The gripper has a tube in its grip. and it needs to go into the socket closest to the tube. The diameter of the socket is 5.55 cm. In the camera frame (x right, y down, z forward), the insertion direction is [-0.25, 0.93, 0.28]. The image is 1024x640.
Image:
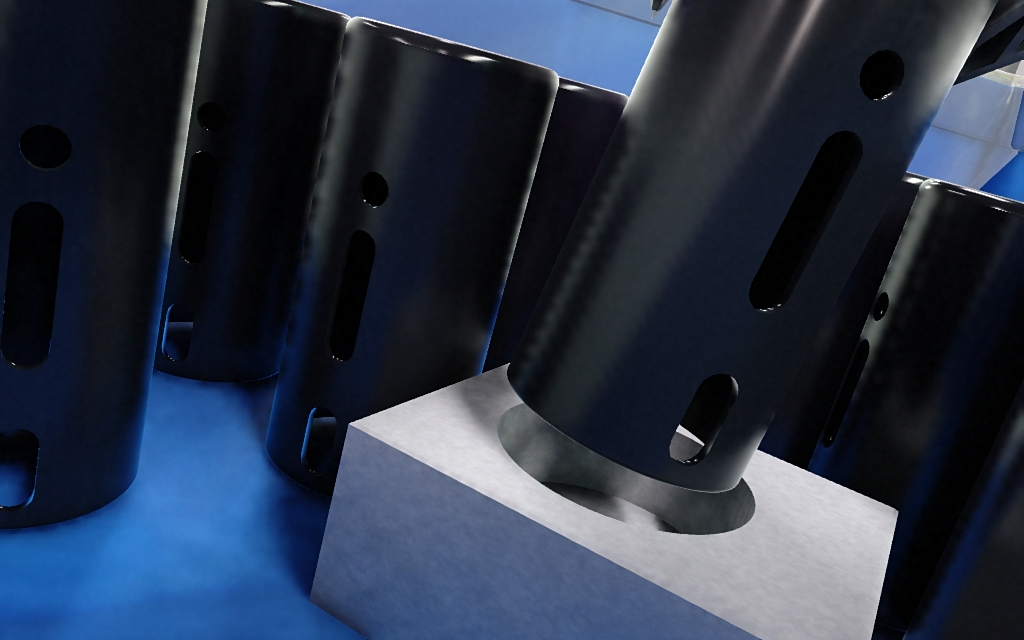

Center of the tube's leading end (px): (620, 423)
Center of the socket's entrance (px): (625, 458)
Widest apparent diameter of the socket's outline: 272 px
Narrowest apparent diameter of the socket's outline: 105 px
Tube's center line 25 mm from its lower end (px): (673, 315)
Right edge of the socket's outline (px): (755, 504)
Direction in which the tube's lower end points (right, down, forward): [-0.40, 0.89, 0.22]
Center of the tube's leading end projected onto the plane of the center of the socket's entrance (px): (610, 455)

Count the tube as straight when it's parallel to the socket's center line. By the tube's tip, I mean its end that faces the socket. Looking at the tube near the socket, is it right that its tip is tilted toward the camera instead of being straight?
Yes

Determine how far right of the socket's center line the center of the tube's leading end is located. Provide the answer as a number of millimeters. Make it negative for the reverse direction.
-3

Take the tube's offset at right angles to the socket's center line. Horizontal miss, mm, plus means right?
-3 mm

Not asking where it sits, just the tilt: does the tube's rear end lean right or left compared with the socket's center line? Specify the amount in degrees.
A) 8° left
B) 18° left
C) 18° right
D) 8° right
D

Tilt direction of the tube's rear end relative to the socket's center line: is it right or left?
Right

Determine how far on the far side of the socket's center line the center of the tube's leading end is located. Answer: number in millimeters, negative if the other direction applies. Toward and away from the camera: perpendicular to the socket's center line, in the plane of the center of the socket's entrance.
-1
